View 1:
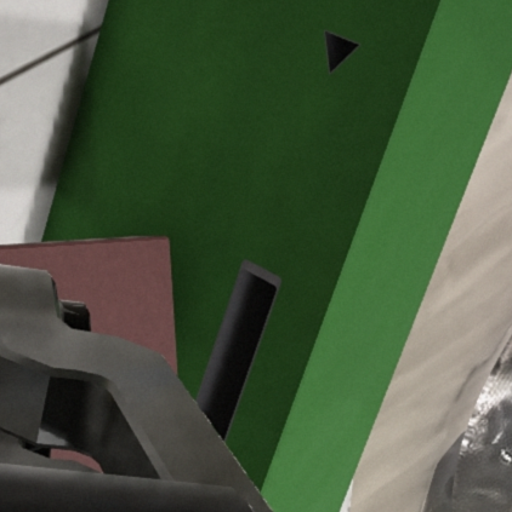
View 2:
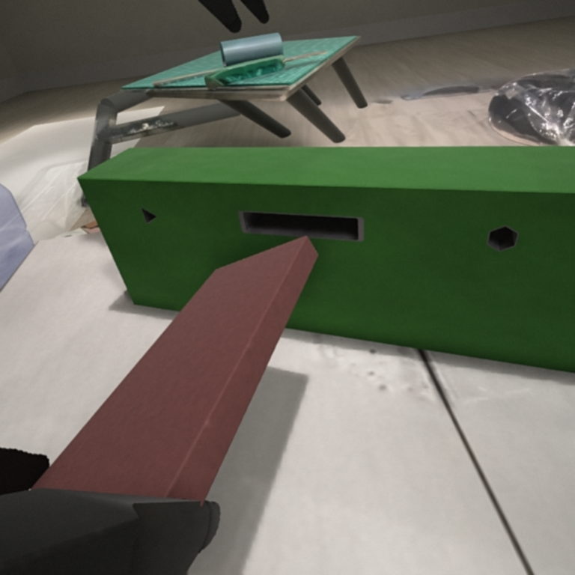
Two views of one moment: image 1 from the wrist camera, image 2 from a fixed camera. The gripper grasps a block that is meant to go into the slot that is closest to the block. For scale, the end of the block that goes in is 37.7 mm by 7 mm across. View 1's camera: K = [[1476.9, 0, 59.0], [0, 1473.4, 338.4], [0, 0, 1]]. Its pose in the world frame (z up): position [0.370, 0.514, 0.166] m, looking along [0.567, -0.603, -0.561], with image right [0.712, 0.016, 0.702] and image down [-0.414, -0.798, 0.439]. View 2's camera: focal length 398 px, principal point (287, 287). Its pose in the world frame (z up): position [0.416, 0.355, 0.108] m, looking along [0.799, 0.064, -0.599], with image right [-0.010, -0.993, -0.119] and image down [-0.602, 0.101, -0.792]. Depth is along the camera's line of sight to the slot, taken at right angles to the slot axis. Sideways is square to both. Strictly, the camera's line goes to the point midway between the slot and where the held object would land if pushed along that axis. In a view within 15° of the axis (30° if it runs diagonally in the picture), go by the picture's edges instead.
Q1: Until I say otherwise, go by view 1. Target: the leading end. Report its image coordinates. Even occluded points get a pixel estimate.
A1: (160, 346)

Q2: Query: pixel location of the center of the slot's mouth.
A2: (224, 378)

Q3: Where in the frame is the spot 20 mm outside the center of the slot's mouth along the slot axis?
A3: (152, 395)

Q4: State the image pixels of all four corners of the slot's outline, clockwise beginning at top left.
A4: (242, 267), (277, 286), (208, 485), (175, 464)

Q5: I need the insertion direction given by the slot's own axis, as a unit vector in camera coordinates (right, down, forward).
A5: [0.66, -0.12, 0.74]

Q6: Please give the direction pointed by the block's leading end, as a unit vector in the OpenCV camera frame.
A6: [0.66, -0.12, 0.74]

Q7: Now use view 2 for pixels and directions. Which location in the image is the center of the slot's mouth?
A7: (298, 225)

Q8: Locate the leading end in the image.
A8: (263, 262)

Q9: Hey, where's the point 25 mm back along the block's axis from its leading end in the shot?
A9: (227, 315)

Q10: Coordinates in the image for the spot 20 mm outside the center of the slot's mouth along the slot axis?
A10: (276, 260)

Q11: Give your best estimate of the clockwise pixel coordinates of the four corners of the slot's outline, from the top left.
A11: (242, 211), (358, 218), (358, 240), (246, 232)

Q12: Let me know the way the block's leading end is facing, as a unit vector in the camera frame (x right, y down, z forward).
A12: [0.33, -0.60, 0.73]

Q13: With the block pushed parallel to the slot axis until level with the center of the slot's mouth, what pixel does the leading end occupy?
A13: (281, 235)

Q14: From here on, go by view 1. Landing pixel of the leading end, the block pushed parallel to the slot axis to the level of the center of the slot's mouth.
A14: (217, 334)

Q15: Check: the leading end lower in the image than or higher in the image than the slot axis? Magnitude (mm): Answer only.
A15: higher, 8 mm

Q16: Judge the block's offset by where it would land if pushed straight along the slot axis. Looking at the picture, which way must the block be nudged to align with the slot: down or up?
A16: Down

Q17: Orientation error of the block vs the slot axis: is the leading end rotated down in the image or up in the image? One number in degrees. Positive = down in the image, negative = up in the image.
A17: 0

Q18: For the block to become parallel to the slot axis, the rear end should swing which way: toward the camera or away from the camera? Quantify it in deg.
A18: 0 degrees

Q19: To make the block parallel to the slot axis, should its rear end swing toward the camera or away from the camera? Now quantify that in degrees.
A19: 0 degrees

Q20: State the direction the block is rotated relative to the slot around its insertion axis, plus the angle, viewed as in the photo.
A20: counterclockwise, 25°
